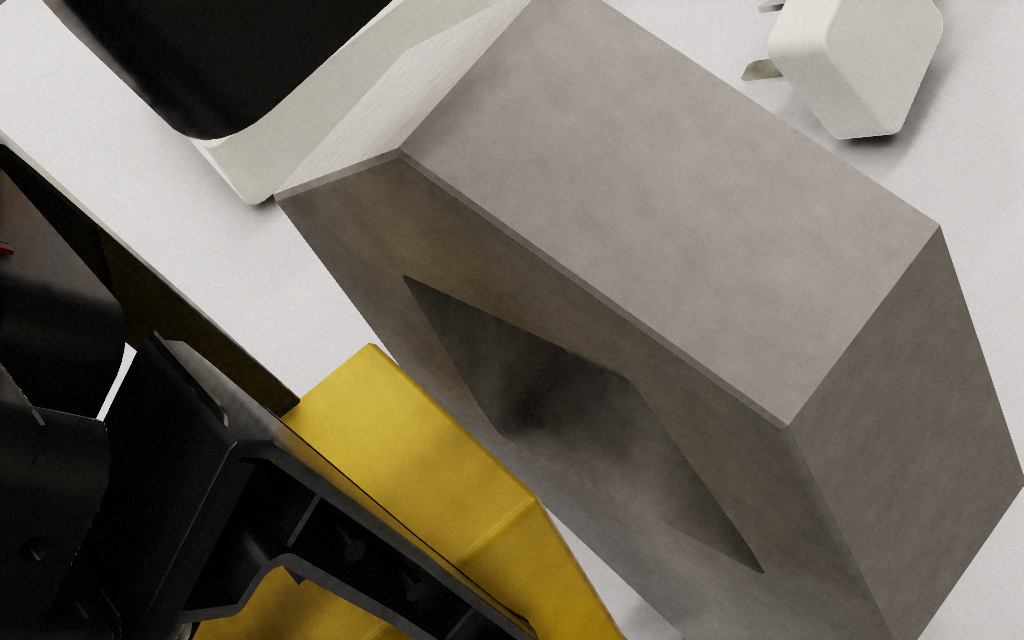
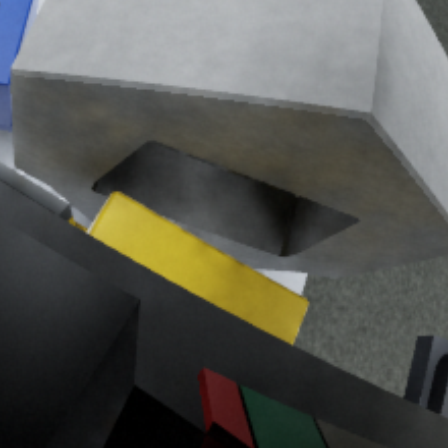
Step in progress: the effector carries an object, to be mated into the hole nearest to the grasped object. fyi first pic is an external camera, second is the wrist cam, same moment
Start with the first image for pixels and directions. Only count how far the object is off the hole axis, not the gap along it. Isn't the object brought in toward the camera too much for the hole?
No

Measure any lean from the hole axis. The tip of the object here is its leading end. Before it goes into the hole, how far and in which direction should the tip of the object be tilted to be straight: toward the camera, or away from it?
5° away from the camera

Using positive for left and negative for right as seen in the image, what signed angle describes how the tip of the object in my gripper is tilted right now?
-10°
